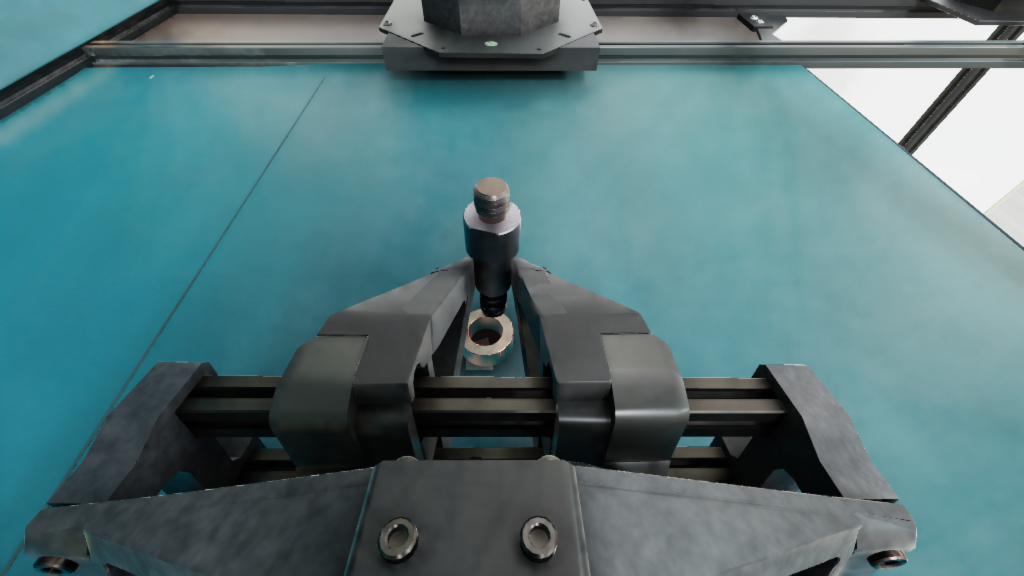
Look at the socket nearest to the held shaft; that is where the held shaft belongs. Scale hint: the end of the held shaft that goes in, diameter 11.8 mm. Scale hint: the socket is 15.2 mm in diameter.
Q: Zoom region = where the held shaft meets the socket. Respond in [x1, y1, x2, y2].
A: [440, 240, 570, 370]
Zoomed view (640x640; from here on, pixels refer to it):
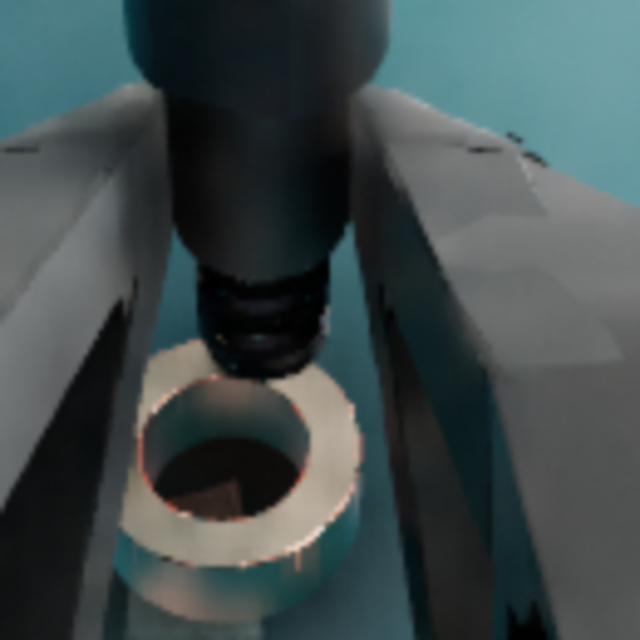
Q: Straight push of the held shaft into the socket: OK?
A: No. Shift the held shaft 4 mm left and 8 mm toward the camera. Then push it straight in.
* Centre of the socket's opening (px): (224, 447)
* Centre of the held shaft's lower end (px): (264, 339)
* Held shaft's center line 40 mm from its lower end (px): (259, 31)
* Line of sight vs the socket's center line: 33°
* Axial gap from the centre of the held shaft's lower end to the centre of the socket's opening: 6 mm
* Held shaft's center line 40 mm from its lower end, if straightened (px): (251, 26)
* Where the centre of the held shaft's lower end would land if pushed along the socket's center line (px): (266, 373)
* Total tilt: 1°
